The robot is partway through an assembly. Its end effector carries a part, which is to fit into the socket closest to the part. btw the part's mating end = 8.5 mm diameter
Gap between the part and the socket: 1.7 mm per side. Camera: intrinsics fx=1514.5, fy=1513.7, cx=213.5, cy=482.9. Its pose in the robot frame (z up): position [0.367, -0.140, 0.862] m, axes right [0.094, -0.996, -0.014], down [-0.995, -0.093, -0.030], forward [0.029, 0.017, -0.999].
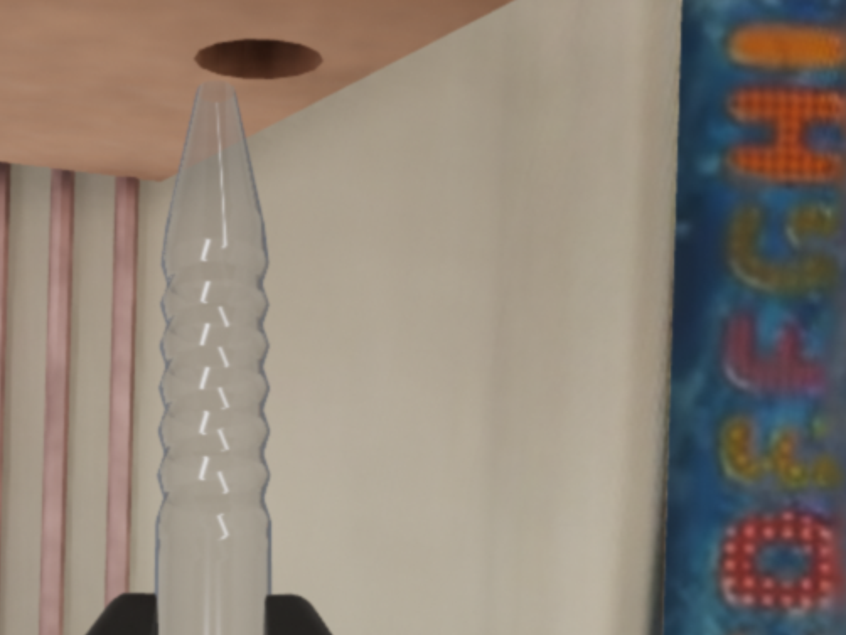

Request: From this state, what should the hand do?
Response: Tilt the part's back end 18° away from the camera, pivoting on its leading end. Move the part 3.9 mm right and 1.6 mm towards the camera. Then guide it straight in.

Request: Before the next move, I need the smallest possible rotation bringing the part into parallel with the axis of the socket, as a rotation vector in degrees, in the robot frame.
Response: [1, -18, -1]

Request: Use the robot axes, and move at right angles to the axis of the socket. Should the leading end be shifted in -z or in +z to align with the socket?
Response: +z

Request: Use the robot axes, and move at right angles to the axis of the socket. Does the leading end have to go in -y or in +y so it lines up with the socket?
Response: -y

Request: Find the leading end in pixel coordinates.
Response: [215, 91]

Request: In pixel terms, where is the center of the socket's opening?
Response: [258, 59]

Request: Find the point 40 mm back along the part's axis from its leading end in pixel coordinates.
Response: [213, 497]

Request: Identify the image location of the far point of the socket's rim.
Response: [257, 79]

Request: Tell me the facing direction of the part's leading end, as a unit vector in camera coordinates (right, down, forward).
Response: [0.00, -0.94, 0.34]

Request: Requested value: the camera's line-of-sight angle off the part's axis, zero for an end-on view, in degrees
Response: 55°

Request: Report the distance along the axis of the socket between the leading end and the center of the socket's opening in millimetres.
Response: 2.5 mm

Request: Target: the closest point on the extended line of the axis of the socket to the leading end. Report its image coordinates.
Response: [258, 87]

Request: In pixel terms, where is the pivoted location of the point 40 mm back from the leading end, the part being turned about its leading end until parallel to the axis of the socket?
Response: [206, 522]

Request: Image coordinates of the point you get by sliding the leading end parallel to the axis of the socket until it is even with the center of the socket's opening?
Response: [216, 64]

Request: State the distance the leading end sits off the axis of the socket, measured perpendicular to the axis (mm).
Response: 4.2 mm
